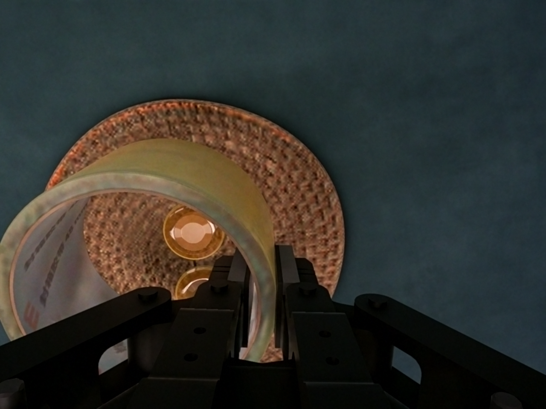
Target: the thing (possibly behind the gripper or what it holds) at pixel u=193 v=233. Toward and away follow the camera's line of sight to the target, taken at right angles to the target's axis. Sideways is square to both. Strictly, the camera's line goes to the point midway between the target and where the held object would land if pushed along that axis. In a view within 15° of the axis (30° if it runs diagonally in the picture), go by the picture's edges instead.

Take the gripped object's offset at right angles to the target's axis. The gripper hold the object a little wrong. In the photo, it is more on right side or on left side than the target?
Left side
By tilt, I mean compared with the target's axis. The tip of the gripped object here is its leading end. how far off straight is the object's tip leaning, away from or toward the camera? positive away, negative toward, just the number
-5°
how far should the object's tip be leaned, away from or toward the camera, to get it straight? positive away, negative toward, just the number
+5°
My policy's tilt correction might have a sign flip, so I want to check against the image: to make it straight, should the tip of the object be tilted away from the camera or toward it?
The tip should be tilted away from the camera.
